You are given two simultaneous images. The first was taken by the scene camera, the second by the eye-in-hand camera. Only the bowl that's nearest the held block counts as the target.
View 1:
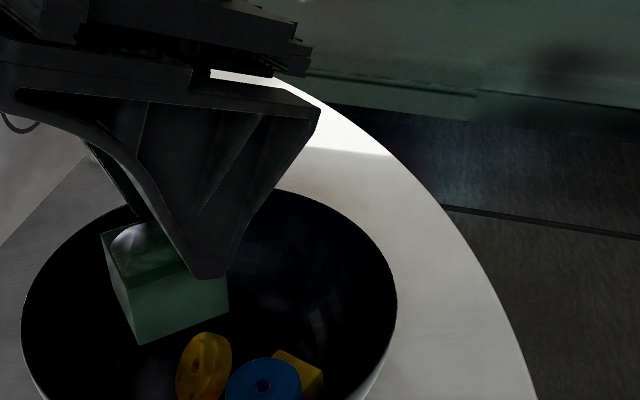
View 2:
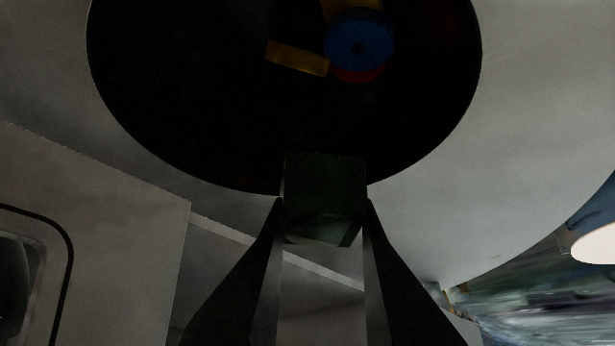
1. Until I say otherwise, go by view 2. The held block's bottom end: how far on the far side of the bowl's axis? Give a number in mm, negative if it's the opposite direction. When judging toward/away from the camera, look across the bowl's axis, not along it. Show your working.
View 2: leading end at (319, 175), bowl at (287, 104)
View 1: leading end at (170, 299), bowl at (215, 287)
Let g be the gap along the axis, d the offset away from view 2's camera, and s the offset to the right in view 2
s ≈ 15.8 mm
In view 2 it looks 34.0 mm out along the axis: 0.72 g + 0.69 d - 0.04 s = 34.0
In view 1 it looks -3.4 mm out along the axis: 0.73 g - 0.3 d - 0.62 s = -3.4
Solving: g = 20.6 mm, d = 28.7 mm
So: 28.7
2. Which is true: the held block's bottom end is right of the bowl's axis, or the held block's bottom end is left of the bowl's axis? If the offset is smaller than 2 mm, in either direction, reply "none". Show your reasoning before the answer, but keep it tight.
Leading end at (319, 175), bowl at (287, 104)
Gap along the axis ≈ 20.6 mm
Pushed straight in, it lands at (318, 142)
Its miss has a component of 31.5 px right
Scale that way ≈ 2.0 px/mm
Offset = 31.5 / 2.0 = 15.8 mm
So: right
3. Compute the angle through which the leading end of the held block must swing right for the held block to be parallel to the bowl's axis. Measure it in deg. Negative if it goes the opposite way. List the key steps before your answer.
Leading end at (319, 175)
30 mm back along its center line: (319, 230)
If it were straight, that would be at (320, 229)
The difference has a component of 0.5 px left
At about 2.18 px/mm, that's 0.5 / 2.18 = 0.2 mm
Its tail end leans asin(0.2 / 30) = 0° that way
So: 0
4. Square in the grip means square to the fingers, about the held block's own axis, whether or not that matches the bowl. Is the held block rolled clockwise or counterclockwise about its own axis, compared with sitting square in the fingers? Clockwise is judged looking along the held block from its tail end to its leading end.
clockwise
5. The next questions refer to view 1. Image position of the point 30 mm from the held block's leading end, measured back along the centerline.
(161, 244)
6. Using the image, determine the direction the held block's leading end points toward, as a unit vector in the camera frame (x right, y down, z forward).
[-0.02, 0.81, 0.59]
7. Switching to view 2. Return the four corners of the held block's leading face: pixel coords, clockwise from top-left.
(285, 149), (365, 156), (347, 196), (279, 191)
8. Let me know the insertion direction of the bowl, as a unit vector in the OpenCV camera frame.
[0.00, -0.83, 0.56]
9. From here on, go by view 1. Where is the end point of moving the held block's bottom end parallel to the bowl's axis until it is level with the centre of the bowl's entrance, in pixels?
(175, 334)
